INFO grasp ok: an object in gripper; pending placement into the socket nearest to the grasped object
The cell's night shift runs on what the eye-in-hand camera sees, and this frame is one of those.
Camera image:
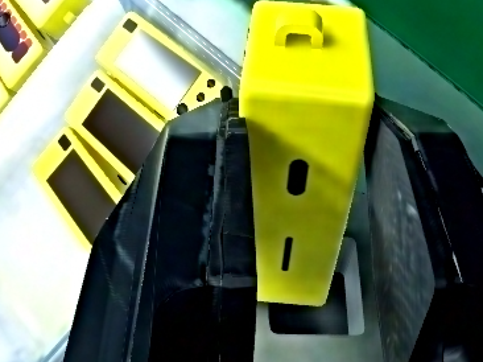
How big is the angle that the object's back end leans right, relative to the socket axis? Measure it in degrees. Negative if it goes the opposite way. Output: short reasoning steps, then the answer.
Leading end at (283, 258)
50 mm back along its center line: (304, 91)
If it were straight, that would be at (310, 91)
The difference has a component of 6.6 px left
At about 5.83 px/mm, that's 6.6 / 5.83 = 1.1 mm
Its back end leans asin(1.1 / 50) = 1° that way, so its leading end points right
=> -1
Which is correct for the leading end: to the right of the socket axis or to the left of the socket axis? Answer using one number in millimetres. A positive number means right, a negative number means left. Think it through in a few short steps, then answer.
Leading end at (283, 258), socket at (314, 282)
Gap along the axis ≈ 1.4 mm
Pushed straight in, it lands at (283, 262)
Its miss has a component of 35.7 px left
Scale that way ≈ 4.32 px/mm
Offset = 35.7 / 4.32 = 8.3 mm
=> -8.3
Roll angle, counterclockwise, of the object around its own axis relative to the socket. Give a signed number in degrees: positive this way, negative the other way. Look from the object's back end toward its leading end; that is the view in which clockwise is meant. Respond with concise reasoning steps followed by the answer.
Across its leading end, its midline runs from (240, 254) to (326, 262)
Matched to the socket, that would run from (240, 257) to (326, 259)
So it's rolled about 5° clockwise
=> -5
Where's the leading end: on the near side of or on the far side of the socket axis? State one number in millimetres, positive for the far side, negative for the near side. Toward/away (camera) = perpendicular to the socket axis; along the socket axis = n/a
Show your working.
Leading end at (283, 258), socket at (314, 282)
Gap along the axis ≈ 1.4 mm
Pushed straight in, it lands at (283, 262)
Its miss has a component of 13.7 px to the far side
Scale that way ≈ 3.59 px/mm
Offset = 13.7 / 3.59 = 3.8 mm
=> 3.8
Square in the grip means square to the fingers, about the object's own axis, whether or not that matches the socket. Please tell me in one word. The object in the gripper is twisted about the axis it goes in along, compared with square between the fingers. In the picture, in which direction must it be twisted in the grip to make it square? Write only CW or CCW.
CCW
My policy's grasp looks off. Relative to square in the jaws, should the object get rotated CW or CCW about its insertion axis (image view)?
CCW
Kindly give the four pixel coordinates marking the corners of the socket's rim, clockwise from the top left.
(268, 234), (355, 237), (365, 334), (268, 333)
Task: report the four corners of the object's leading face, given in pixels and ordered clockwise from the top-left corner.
(246, 212), (327, 219), (324, 309), (234, 301)
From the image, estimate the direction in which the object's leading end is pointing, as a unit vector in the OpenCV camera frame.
[0.03, 0.75, 0.66]
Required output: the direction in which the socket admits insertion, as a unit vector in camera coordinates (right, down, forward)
[0.00, 0.75, 0.66]
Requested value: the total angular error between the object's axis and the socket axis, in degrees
1°
